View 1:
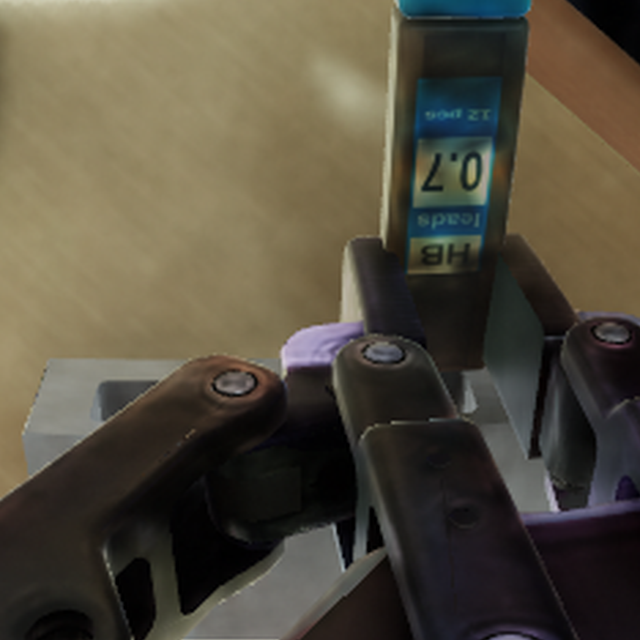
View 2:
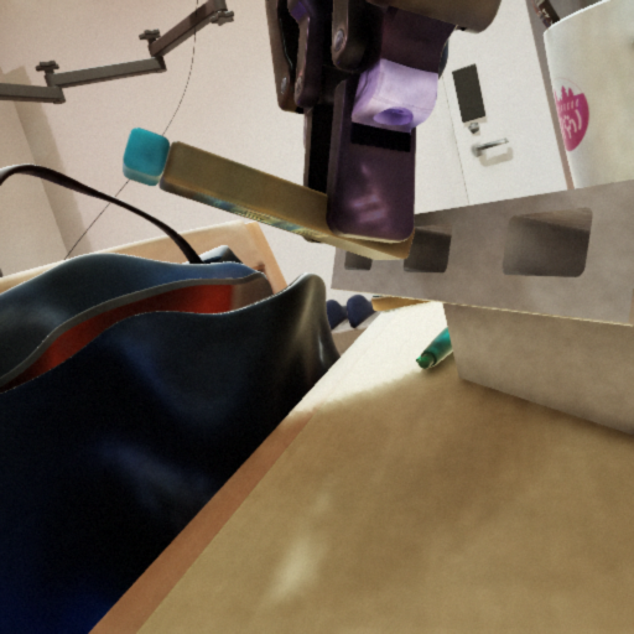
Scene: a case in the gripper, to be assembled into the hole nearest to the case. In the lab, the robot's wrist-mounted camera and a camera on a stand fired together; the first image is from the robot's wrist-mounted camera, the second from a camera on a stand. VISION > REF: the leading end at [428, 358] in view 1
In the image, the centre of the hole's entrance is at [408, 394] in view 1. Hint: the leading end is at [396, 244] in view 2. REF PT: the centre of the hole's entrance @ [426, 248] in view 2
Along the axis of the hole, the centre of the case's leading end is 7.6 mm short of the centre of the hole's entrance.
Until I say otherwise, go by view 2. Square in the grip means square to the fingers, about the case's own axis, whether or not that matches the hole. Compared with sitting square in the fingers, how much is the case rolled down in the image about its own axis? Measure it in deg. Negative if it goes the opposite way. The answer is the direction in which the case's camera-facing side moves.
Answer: 1
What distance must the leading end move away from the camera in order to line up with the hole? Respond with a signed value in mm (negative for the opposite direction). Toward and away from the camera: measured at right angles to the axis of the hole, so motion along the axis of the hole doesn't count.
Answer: -3.3
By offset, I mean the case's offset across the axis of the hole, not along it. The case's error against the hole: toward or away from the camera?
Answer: Away
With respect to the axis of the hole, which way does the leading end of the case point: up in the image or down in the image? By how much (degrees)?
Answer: down, 9°
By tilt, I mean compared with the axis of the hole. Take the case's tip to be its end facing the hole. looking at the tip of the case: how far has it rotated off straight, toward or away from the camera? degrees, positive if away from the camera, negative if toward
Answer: -2°
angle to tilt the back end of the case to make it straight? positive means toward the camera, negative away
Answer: +2°
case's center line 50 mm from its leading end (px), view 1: [453, 104]
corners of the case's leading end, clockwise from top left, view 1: [371, 344], [477, 339], [487, 373], [376, 379]
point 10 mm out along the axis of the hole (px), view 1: [410, 348]
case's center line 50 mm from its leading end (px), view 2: [225, 186]
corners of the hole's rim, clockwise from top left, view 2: [408, 227], [453, 222], [446, 273], [402, 271]
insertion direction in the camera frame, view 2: [0.93, 0.10, 0.36]
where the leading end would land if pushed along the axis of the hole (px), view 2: [419, 248]
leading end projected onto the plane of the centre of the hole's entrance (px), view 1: [426, 394]
